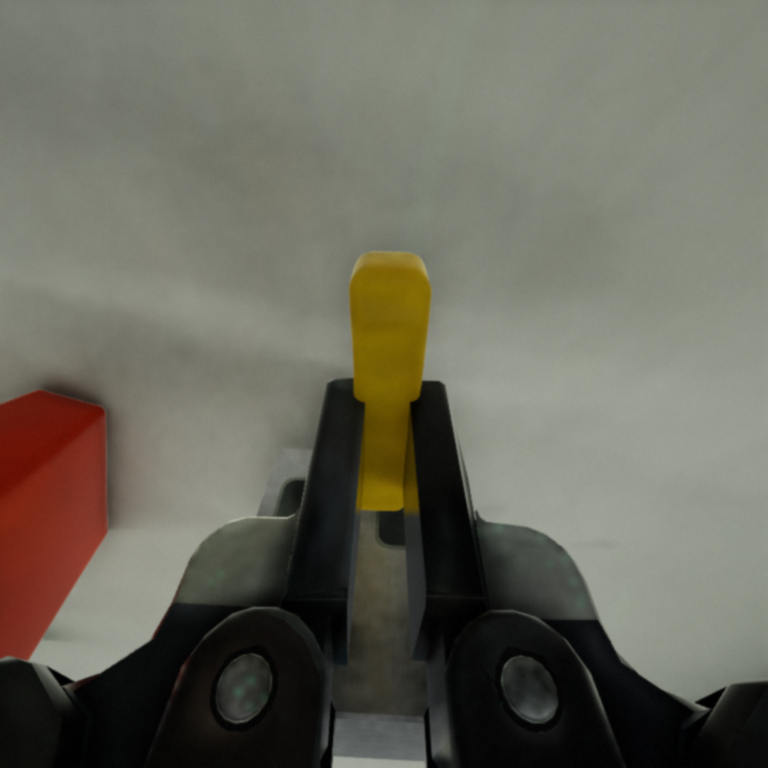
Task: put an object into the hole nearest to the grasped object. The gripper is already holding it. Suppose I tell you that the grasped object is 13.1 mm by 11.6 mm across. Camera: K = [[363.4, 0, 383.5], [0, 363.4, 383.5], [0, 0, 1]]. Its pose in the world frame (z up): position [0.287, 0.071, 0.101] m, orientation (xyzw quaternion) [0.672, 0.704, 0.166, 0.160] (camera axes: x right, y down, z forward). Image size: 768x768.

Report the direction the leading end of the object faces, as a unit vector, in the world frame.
[0.99, 0.02, -0.17]

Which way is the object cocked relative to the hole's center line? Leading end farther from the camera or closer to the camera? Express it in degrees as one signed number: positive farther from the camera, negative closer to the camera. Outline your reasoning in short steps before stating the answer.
If it were straight, the object would be seen about 35° from end-on
It's seen about 37° from end-on
Its rear end leans 37 - 35 = 2° farther from the camera, so its leading end points closer to the camera
So: -2

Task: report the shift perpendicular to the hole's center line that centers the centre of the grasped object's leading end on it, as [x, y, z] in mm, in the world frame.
[0.0, 7.4, 0.0]

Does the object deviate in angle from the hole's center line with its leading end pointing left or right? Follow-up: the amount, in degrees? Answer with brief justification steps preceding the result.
Leading end at x=380, y=492
50 mm back along its center line: x=388, y=275
If it were straight, that would be at x=394, y=281
The difference has a component of 7.3 px left
At about 7.02 px/mm, that's 7.3 / 7.02 = 1.0 mm
Its rear end leans asin(1.0 / 50) = 1° that way, so its leading end points right
So: 1° right

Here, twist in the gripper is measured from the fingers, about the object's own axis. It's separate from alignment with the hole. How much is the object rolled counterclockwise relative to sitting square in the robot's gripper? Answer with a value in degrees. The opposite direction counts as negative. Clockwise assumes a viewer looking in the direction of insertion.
-2

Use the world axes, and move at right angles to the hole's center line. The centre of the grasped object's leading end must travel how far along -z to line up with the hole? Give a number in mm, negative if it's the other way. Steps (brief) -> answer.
Move right ≈ 7.4 mm, along [0.02, 0.99, 0.11]
Move farther from the camera ≈ 0.8 mm, along [-0.21, 0.11, -0.97]
z: 7.4 × 0.11 + 0.8 × -0.97 = 0.0 mm
So: 0.0

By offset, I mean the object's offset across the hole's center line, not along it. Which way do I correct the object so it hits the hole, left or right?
right

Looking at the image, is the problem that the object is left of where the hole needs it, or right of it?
It's left of it.
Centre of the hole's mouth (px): x=409, y=513
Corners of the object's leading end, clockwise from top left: x=360, y=471, x=402, y=473, x=402, y=516, x=355, y=513
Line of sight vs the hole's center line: 32°
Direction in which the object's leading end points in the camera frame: [-0.03, 0.80, 0.59]
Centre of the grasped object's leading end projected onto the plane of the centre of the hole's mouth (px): x=379, y=512
